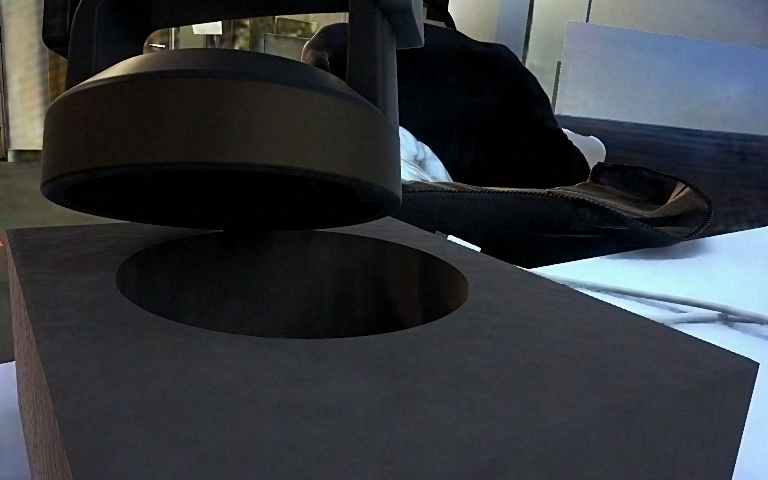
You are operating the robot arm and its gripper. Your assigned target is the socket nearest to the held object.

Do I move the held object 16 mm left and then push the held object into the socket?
No. That move goes the wrong way. Swing the held object's rear end 22 degrees towards the camera, pivoting on its bottom. Shift the held object 16 mm right. Then push it straight in.

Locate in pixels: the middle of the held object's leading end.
x=231, y=207

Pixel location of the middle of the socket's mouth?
x=299, y=270

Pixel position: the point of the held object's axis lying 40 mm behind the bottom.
x=235, y=37

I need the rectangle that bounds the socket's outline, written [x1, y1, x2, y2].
[116, 228, 468, 338]

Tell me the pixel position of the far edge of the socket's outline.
x=293, y=229

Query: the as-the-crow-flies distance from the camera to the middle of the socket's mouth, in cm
14.9 cm

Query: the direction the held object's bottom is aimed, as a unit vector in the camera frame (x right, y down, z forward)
[0.01, 0.99, -0.13]

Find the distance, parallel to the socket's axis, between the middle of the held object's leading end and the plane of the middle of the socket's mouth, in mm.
14 mm

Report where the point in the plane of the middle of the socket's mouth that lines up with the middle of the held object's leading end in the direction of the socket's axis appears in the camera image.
x=230, y=269

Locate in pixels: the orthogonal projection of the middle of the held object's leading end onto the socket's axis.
x=301, y=209
